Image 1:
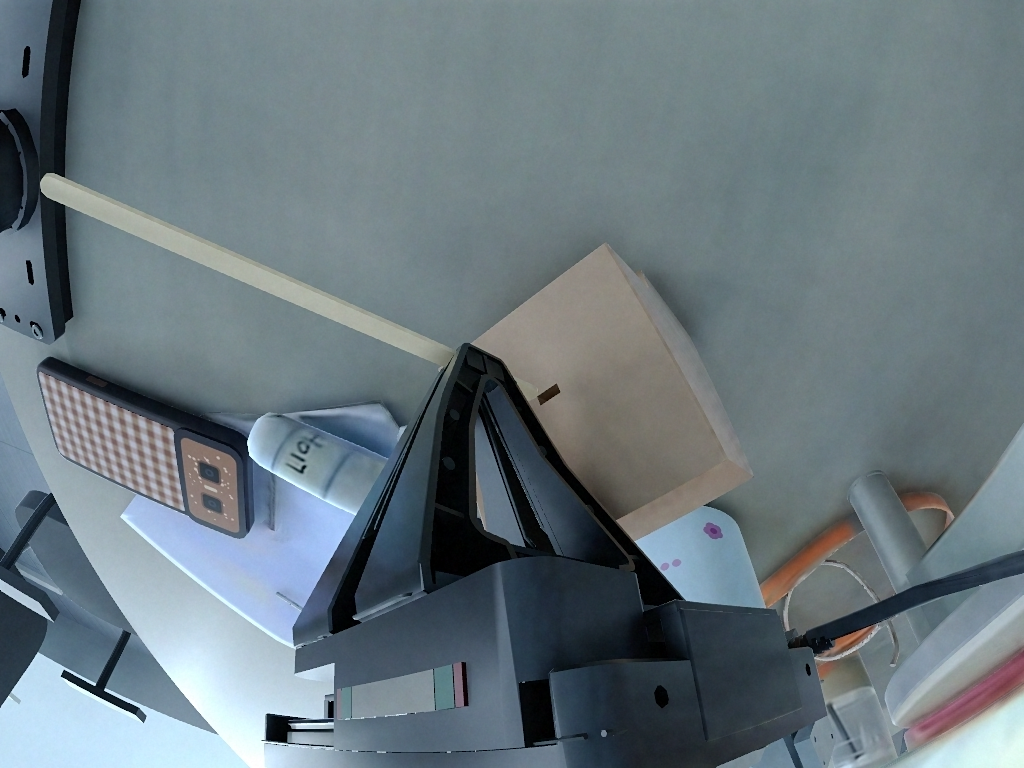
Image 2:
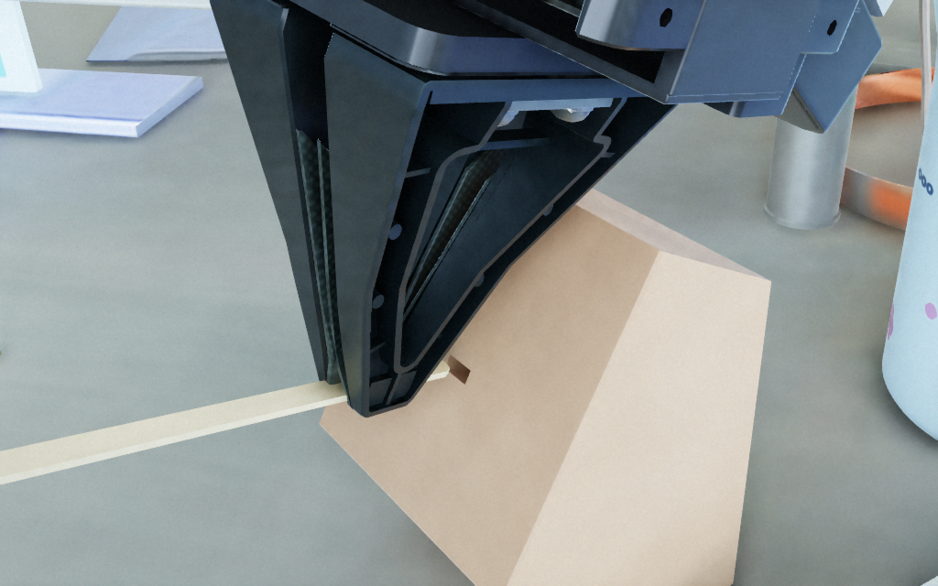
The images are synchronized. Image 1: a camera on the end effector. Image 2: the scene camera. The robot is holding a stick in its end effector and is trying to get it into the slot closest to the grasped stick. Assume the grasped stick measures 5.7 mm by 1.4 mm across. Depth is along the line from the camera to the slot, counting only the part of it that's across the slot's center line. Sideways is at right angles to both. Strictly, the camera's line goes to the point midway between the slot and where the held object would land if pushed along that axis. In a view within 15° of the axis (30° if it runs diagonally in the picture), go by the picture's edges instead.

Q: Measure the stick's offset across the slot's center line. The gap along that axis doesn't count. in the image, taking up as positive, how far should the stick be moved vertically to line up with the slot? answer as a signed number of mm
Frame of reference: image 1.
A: +2 mm
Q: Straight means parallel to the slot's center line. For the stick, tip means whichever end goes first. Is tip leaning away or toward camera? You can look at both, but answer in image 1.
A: toward
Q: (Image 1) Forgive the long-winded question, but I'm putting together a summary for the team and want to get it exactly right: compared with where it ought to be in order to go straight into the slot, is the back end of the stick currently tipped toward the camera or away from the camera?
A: Away
